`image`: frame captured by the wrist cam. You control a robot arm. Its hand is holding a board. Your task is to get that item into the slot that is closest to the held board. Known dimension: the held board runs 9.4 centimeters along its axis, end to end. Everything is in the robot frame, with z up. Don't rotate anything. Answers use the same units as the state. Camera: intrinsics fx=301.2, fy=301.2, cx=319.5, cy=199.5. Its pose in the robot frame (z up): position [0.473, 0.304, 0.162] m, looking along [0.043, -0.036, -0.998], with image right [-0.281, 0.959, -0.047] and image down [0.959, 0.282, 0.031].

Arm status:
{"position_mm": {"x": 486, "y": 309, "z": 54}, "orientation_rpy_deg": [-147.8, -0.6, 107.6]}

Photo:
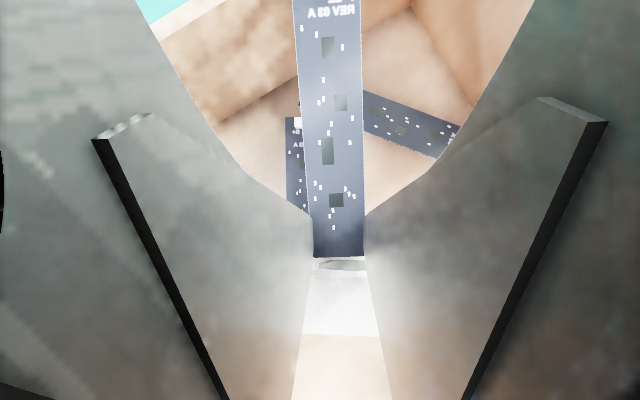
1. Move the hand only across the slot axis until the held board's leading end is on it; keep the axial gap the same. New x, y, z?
{"x": 485, "y": 316, "z": 55}
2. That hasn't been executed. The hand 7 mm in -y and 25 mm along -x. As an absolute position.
{"x": 461, "y": 302, "z": 54}
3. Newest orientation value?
[-147.8, -0.6, 107.6]
